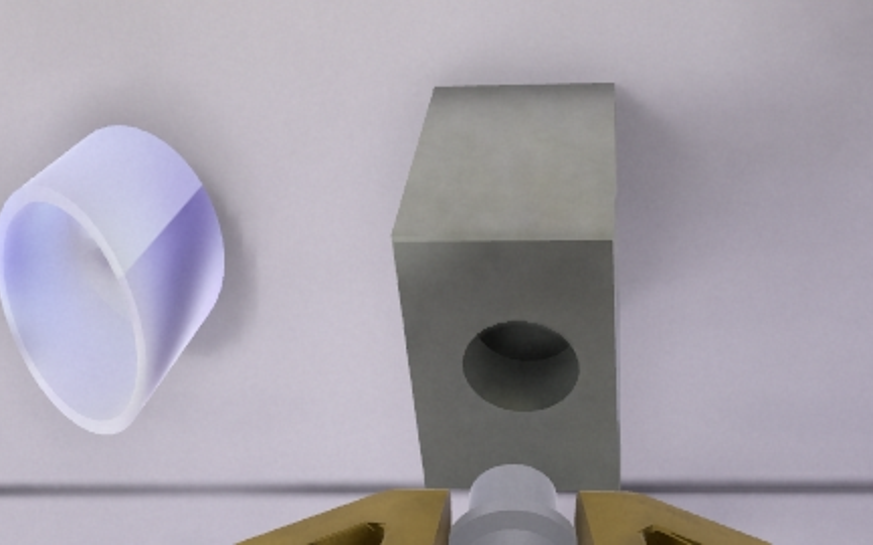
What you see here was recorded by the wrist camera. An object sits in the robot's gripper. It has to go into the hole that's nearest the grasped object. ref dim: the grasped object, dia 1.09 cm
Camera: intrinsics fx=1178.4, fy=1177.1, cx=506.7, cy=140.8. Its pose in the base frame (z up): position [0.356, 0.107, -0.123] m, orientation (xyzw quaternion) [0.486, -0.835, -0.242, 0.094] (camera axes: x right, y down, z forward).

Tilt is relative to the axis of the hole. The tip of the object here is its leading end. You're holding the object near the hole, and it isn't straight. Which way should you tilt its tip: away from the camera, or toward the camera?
toward
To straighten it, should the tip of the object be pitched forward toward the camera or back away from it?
The tip should be pitched forward toward the camera.
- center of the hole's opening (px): (520, 367)
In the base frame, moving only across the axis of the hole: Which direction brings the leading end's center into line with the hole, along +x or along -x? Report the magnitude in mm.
-x, 2.2 mm
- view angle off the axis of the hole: 41 deg
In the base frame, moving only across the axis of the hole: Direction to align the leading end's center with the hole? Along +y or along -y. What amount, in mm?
+y, 2.2 mm
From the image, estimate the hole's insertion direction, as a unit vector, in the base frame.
[0.00, 0.00, -1.00]
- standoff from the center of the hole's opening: 20.1 mm
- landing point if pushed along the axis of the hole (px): (528, 344)
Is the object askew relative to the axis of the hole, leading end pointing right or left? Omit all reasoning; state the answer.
left
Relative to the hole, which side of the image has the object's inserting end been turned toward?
Left
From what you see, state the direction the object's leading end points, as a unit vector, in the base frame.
[-0.02, 0.10, -1.00]
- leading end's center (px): (513, 498)
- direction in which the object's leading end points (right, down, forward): [0.01, -0.44, 0.90]
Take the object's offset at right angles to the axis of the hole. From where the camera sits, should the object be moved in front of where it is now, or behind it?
behind
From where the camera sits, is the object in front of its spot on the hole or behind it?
in front
